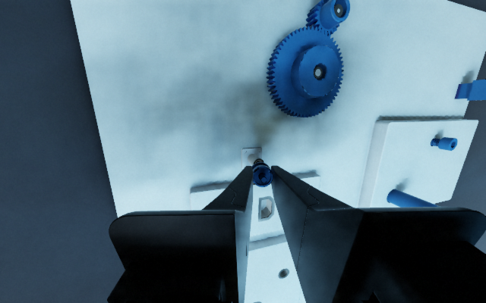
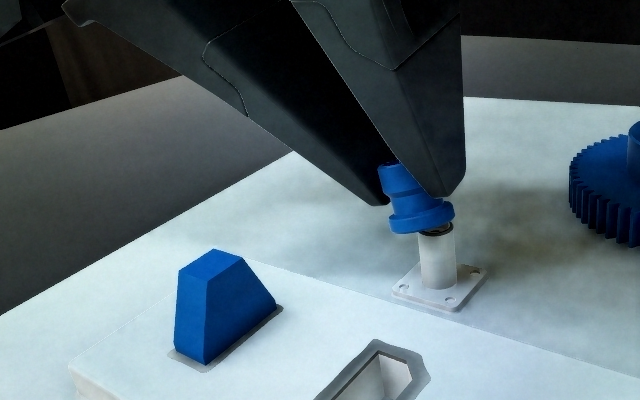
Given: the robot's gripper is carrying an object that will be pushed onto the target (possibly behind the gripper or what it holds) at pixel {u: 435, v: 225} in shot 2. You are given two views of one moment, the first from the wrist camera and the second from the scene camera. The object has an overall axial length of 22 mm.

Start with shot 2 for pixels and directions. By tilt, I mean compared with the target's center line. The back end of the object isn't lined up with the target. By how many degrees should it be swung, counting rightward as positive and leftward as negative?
+8.8°
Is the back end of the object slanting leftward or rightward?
It slants leftward.
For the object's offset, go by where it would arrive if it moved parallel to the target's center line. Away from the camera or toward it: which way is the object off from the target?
toward
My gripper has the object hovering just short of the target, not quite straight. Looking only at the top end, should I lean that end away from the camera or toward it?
Toward the camera.
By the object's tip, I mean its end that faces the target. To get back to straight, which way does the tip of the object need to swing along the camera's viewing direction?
Away from the camera
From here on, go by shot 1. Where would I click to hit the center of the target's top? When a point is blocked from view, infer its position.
[259, 164]
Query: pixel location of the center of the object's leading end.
[260, 171]
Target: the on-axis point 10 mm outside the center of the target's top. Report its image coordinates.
[264, 168]
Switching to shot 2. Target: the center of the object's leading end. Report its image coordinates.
[423, 224]
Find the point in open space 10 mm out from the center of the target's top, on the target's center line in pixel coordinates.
[431, 186]
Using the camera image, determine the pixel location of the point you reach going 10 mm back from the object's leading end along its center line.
[412, 181]
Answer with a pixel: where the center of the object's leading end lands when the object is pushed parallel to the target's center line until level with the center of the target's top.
[424, 235]
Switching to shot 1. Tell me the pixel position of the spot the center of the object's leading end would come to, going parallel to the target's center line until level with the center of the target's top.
[258, 170]
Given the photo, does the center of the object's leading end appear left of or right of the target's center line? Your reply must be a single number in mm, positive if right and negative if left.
0.0
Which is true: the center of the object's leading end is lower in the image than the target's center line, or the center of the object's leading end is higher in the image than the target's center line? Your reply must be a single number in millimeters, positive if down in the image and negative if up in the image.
4.9
